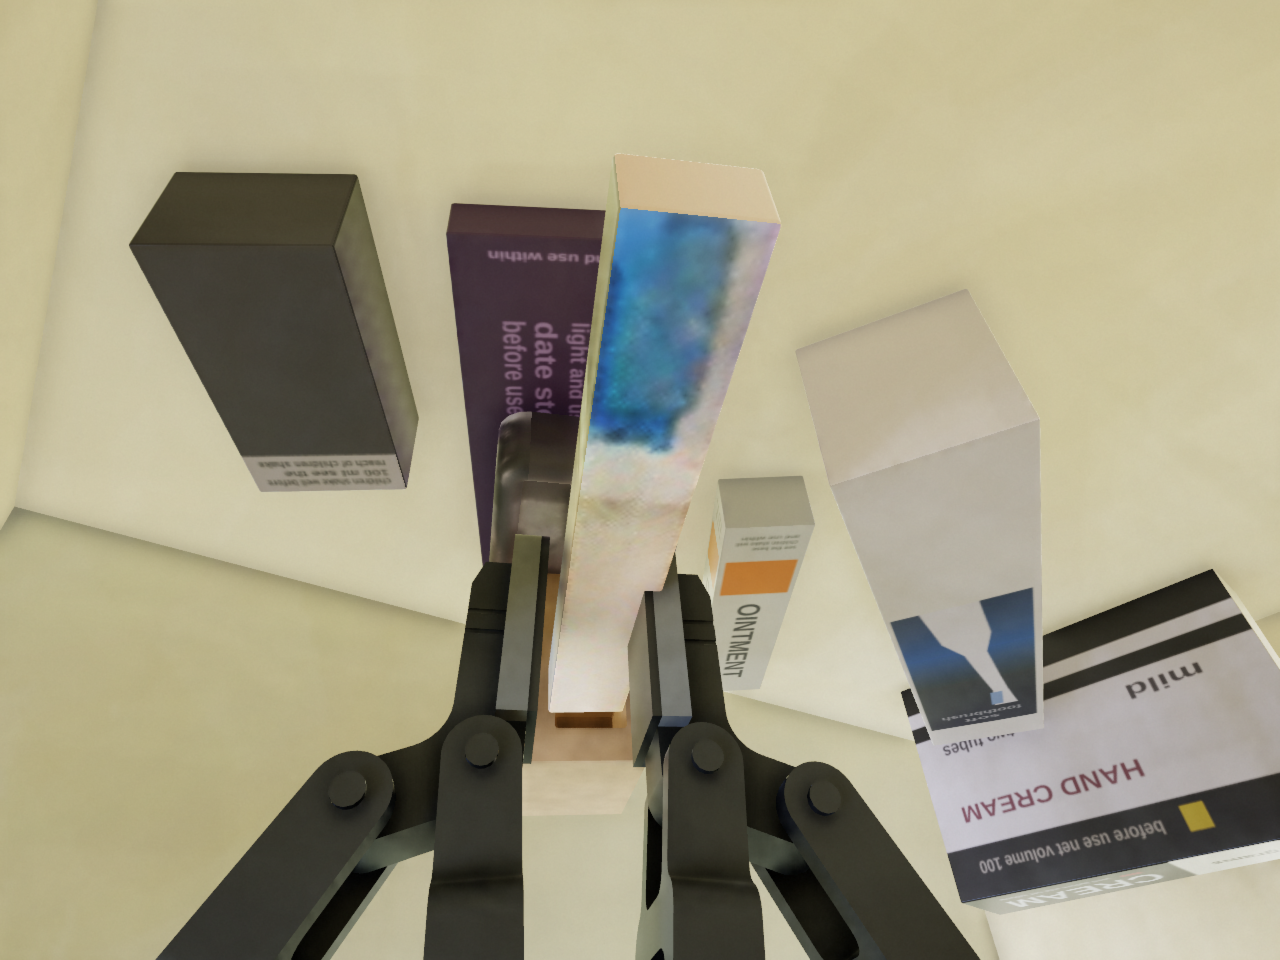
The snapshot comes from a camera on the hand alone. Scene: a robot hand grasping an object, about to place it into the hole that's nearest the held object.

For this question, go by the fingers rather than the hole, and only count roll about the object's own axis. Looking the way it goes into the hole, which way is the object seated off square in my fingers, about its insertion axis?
Counterclockwise

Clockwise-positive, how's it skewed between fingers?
-3°

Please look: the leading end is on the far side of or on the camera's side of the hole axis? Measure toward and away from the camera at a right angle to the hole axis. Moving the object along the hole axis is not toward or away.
Camera's side

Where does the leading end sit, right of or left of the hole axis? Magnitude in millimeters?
2 mm left

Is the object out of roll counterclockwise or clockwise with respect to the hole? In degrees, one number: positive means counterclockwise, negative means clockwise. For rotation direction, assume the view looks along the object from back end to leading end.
1

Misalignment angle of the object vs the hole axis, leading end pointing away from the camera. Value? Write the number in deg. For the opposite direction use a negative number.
0

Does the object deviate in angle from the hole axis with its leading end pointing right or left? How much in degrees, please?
1 degree right

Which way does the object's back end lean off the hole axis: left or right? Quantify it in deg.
1 degree left
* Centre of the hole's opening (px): [590, 704]
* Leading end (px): [585, 689]
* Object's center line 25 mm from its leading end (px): [596, 641]
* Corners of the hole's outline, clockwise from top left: [555, 681], [624, 681], [627, 727], [555, 728]
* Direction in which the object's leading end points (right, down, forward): [-0.15, 0.64, 0.76]
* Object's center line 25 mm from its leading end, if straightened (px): [597, 642]
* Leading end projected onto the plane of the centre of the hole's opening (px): [578, 715]
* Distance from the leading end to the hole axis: 5 mm
